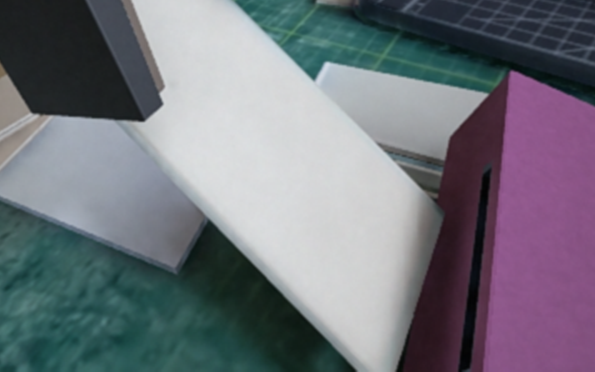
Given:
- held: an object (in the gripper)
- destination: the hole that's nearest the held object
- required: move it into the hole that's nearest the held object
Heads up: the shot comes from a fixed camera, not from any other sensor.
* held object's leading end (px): (419, 291)
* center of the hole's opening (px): (477, 254)
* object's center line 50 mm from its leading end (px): (229, 99)
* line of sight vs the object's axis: 60 degrees
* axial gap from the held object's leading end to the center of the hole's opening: 4.9 mm
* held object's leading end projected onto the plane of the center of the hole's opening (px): (444, 305)
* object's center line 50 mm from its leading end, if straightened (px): (186, 162)
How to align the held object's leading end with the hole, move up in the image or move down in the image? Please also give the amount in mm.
up, 10.9 mm
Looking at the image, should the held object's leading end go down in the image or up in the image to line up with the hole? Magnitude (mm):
up, 10.9 mm
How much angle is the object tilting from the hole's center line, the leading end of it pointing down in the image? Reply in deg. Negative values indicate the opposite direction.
+17
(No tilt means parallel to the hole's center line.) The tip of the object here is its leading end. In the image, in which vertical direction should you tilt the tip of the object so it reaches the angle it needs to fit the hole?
Up
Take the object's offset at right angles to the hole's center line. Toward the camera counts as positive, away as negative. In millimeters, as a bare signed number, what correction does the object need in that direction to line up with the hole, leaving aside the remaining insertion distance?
2.9
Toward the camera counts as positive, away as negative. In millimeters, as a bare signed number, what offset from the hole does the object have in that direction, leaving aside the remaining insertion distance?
-2.9
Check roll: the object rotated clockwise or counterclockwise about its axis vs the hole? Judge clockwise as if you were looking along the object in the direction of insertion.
counterclockwise
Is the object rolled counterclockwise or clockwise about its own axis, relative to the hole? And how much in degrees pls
counterclockwise, 3 degrees
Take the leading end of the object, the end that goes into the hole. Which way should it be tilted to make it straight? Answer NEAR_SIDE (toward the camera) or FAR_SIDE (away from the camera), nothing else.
NEAR_SIDE
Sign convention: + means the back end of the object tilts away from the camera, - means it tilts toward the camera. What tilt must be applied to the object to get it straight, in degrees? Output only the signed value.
+12
